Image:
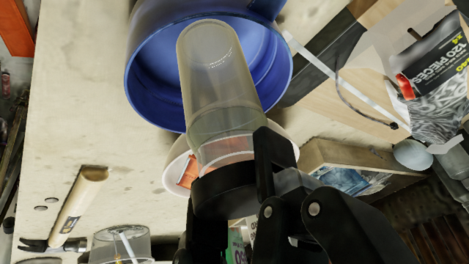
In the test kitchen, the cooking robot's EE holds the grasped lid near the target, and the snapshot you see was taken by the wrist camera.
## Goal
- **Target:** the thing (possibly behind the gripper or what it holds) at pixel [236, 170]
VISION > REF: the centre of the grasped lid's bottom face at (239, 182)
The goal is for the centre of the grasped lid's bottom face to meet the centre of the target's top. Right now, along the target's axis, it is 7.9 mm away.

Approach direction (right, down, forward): [-0.21, -0.82, 0.54]
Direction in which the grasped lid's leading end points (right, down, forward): [-0.21, -0.82, 0.52]
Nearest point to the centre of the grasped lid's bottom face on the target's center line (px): (240, 184)
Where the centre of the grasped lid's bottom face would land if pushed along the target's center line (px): (236, 169)
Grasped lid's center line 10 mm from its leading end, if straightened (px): (244, 201)
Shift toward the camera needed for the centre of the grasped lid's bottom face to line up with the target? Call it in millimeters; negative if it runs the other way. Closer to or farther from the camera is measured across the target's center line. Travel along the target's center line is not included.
-1.8
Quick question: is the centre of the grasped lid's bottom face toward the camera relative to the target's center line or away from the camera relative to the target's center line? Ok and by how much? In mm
Toward, 1.8 mm
